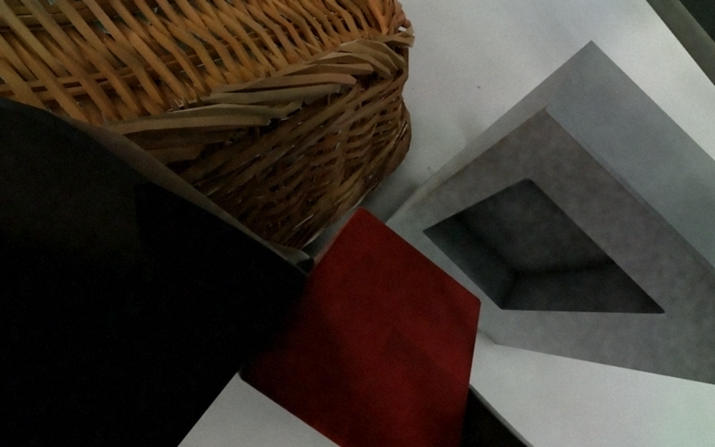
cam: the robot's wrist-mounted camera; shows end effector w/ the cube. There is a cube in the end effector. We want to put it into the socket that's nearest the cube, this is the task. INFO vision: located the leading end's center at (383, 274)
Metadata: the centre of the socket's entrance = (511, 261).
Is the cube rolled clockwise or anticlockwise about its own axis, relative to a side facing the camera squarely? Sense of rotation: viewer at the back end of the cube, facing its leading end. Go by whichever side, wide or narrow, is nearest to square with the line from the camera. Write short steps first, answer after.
Across its leading end, its midline runs from (333, 236) to (431, 311)
Square to the camera, that would run from (328, 246) to (443, 306)
So it's rolled about 20° clockwise
Answer: clockwise

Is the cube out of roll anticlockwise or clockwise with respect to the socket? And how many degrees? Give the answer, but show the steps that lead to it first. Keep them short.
Across its leading end, its midline runs from (333, 236) to (431, 311)
Matched to the socket, that would run from (332, 236) to (431, 311)
So it's rolled about 1° clockwise
Answer: 1° clockwise

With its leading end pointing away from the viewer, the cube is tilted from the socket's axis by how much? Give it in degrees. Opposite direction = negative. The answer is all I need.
8

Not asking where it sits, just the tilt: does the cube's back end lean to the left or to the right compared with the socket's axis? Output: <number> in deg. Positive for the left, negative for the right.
-13

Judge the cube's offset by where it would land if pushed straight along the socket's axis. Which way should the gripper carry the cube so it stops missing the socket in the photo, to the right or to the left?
It should carry it to the right.

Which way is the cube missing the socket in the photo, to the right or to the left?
It's missing it to the left.

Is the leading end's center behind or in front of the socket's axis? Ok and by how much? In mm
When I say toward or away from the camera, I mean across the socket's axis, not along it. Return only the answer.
9.7 mm behind

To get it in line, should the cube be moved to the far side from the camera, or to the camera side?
To the camera side, 9.7 mm.

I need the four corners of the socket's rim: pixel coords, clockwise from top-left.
(421, 231), (527, 176), (668, 314), (501, 309)

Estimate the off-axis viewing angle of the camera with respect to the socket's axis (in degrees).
52

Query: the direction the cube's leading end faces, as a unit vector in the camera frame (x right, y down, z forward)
[0.45, -0.65, 0.61]

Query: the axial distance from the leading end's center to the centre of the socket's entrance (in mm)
28.9

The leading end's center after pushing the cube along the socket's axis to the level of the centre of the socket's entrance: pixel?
(421, 227)
